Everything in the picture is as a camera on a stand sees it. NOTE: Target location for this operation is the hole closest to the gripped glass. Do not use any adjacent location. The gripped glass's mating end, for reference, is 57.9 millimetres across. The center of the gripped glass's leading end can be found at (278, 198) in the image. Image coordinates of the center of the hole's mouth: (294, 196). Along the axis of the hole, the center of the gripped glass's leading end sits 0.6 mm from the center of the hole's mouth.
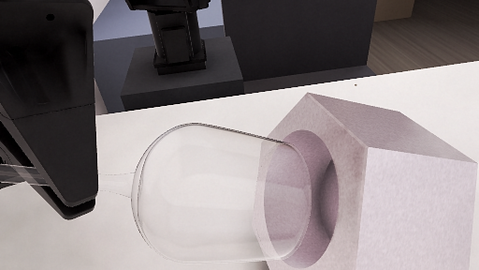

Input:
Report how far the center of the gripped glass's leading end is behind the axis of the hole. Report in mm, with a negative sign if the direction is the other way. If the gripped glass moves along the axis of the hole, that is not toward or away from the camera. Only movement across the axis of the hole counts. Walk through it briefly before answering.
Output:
Leading end at (278, 198), hole at (294, 196)
Gap along the axis ≈ 0.6 mm
Pushed straight in, it lands at (280, 198)
Its miss has a component of 14.3 px away from the viewer
Scale that way ≈ 1.13 px/mm
Offset = 14.3 / 1.13 = 12.7 mm
Answer: 12.7

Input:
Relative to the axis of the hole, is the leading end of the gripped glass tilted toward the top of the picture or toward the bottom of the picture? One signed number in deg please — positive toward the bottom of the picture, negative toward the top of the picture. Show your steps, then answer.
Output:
Leading end at (278, 198)
50 mm back along its center line: (174, 189)
If it were straight, that would be at (174, 191)
The difference has a component of 2.6 px toward the top of the picture
At about 2.43 px/mm, that's 2.6 / 2.43 = 1.1 mm
Its back end leans asin(1.1 / 50) = 1° that way, so its leading end points toward the bottom of the picture
Answer: 1
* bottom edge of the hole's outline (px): (291, 267)
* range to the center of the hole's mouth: 15.0 cm
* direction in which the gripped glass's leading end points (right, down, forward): [0.92, 0.15, 0.36]
